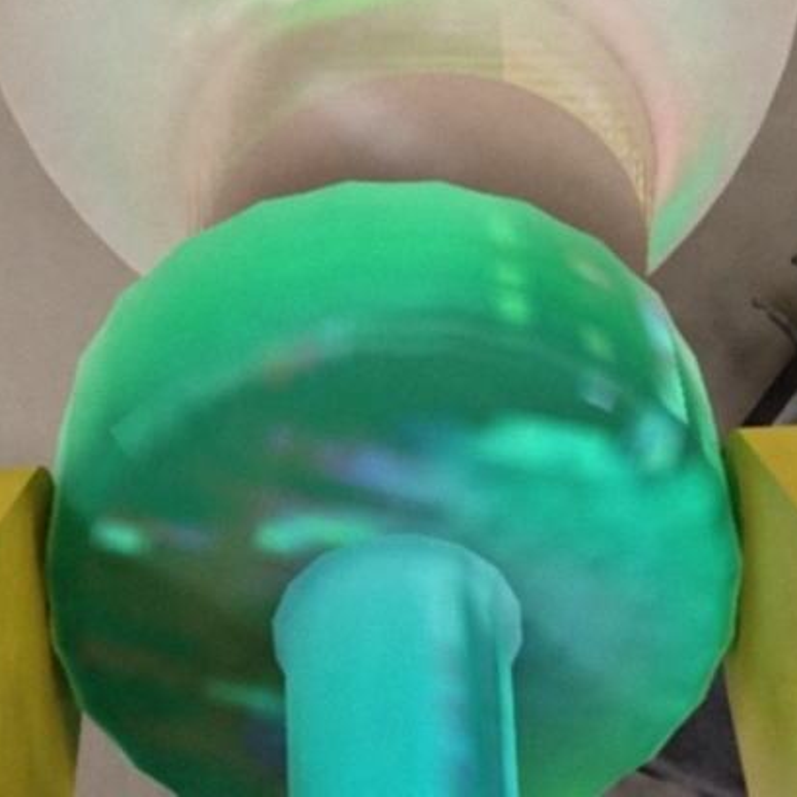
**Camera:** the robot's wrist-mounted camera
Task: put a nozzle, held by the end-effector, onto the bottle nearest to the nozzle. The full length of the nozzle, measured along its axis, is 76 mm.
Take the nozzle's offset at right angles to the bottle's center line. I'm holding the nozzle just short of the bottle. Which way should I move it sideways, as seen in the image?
Right.
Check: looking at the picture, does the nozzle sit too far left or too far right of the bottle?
Too far left
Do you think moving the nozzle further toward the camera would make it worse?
No
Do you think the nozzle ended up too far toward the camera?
No
